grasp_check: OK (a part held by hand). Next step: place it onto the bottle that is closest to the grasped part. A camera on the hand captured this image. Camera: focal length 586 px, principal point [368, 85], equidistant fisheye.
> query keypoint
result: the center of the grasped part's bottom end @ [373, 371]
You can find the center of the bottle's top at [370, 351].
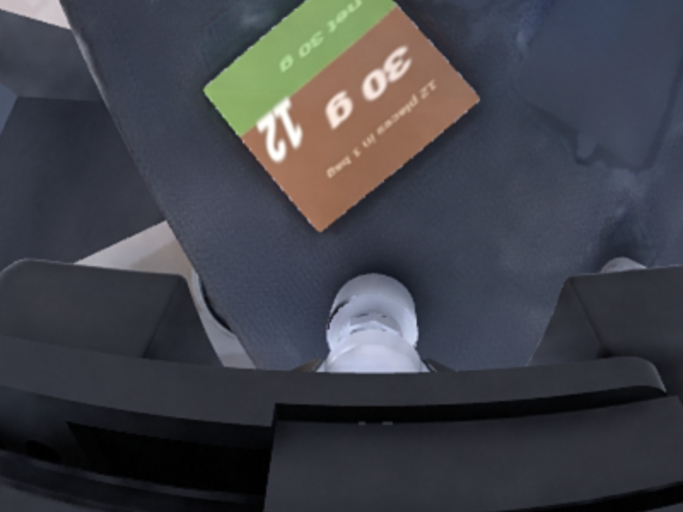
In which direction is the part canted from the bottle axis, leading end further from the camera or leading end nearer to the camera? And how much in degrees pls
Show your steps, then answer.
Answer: Leading end at [373, 371]
10 mm back along its center line: [373, 387]
If it were straight, that would be at [373, 386]
The difference has a component of 0.9 px further from the camera
At about 3.28 px/mm, that's 0.9 / 3.28 = 0.3 mm
Its back end leans asin(0.3 / 10) = 2° that way, so its leading end points nearer to the camera
Answer: nearer, 2°

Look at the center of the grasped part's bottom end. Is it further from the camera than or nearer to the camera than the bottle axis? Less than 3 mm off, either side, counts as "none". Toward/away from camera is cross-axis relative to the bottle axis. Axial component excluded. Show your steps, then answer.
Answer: Leading end at [373, 371], bottle at [370, 351]
Gap along the axis ≈ 27.5 mm
Pushed straight on, it lands at [374, 336]
Its miss has a component of 14.9 px nearer to the camera
Scale that way ≈ 2.78 px/mm
Offset = 14.9 / 2.78 = 5.4 mm
Answer: nearer
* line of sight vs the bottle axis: 23°
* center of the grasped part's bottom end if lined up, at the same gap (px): [368, 387]
